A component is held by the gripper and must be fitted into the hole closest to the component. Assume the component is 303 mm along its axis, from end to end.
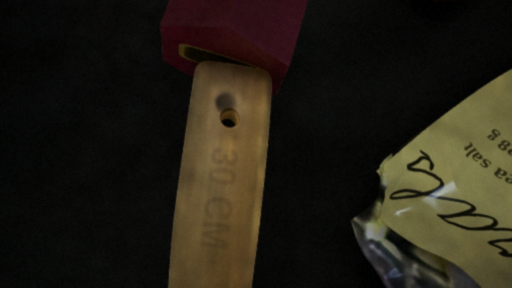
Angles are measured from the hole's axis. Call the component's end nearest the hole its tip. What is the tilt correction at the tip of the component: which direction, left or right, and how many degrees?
Right, 10°
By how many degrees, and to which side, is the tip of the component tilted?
10° to the left
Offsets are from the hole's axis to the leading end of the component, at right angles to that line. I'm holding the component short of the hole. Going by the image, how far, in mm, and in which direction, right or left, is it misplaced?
4.3 mm, right
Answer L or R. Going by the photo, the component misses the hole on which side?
R
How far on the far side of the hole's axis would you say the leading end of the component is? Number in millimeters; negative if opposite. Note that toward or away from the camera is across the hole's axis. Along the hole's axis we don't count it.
-2.0
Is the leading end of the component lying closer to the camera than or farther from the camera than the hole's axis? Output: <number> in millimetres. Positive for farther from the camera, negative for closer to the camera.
-2.0
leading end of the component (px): (234, 68)
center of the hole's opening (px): (222, 63)
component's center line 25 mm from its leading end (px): (225, 139)
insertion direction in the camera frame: [0.26, -0.91, 0.32]
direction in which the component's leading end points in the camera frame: [0.10, -0.94, 0.32]
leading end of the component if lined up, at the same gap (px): (220, 66)
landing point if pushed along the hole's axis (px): (235, 64)
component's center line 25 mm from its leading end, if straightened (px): (212, 136)
